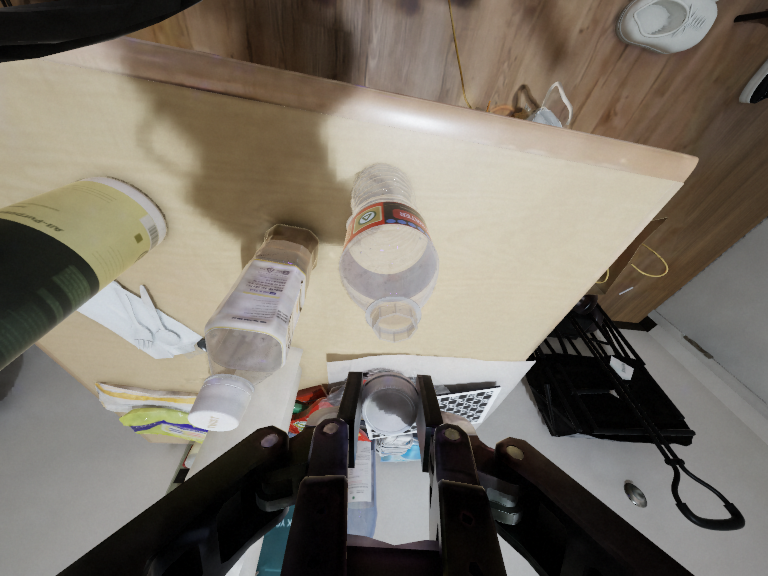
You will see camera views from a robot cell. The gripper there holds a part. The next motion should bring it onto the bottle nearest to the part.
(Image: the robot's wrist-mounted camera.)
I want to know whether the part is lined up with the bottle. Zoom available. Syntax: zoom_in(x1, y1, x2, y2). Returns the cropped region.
zoom_in(290, 260, 490, 460)
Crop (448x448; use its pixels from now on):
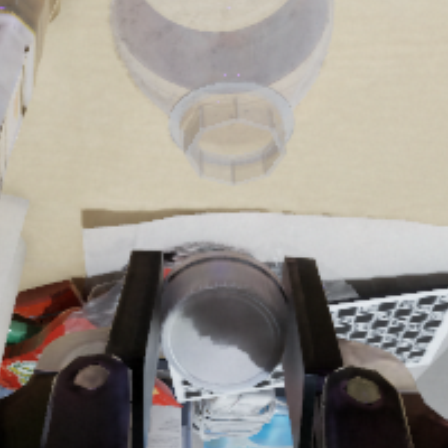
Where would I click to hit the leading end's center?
x=221, y=307
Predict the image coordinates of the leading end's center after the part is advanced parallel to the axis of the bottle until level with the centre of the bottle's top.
x=216, y=205
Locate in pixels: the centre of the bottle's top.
x=235, y=154
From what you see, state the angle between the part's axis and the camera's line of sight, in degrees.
32.3
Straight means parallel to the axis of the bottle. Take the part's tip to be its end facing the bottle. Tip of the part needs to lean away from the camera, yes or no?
No
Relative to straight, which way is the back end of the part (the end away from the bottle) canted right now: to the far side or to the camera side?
Camera side
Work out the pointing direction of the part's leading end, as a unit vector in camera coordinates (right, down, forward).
[0.02, -0.15, 0.99]
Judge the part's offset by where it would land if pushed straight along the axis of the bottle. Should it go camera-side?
Yes.
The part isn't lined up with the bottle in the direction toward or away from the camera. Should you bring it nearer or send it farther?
Nearer
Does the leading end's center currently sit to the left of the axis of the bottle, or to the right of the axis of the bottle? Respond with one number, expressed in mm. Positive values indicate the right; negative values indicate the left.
-6
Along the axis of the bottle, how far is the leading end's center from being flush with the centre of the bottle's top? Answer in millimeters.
27 mm
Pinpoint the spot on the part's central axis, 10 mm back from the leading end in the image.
x=221, y=336
